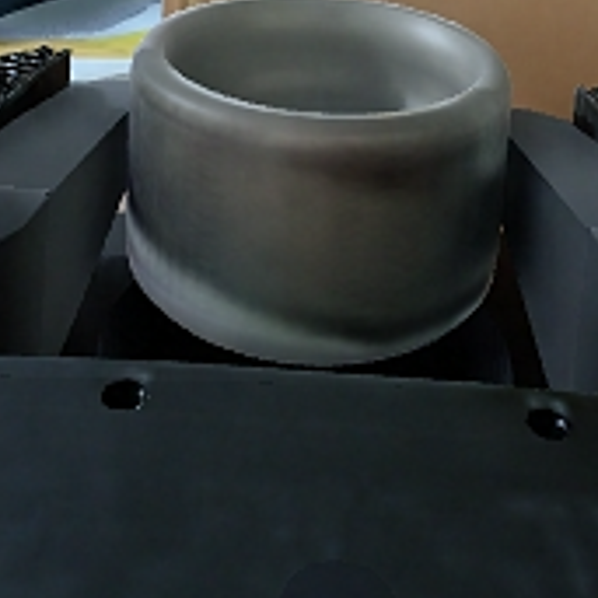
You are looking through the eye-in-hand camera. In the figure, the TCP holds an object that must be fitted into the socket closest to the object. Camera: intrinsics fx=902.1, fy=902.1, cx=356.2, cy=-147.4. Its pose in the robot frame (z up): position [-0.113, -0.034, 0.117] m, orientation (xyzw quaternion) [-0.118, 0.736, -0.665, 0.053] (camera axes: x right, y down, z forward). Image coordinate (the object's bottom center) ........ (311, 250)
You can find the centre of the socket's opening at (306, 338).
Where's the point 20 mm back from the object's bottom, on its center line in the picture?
(319, 139)

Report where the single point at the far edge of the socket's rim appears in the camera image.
(315, 230)

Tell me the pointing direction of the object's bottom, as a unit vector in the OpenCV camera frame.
[-0.07, 0.99, 0.13]

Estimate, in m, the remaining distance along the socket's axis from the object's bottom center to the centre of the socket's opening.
0.0058 m

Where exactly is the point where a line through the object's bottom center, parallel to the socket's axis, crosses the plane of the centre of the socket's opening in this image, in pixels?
(309, 282)

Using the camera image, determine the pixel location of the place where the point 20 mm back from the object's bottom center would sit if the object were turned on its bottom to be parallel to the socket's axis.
(320, 138)

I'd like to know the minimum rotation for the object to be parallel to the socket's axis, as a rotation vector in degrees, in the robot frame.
[1, 0, 0]

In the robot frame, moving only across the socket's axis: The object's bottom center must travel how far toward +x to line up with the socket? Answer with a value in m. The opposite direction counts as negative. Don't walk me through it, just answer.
-0.0040

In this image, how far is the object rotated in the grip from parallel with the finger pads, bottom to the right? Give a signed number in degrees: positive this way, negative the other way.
1

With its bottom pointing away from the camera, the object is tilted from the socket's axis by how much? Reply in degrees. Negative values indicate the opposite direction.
1

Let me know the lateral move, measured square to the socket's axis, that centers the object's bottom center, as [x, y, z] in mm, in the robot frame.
[-4.0, 14.2, 0.0]

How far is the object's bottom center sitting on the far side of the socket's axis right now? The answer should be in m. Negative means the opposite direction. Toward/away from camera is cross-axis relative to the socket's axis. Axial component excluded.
0.0148

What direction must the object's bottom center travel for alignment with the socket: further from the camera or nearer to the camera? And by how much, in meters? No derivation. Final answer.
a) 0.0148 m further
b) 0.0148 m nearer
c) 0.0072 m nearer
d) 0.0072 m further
b

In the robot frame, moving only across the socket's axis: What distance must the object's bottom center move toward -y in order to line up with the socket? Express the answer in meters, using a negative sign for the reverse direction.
-0.0142
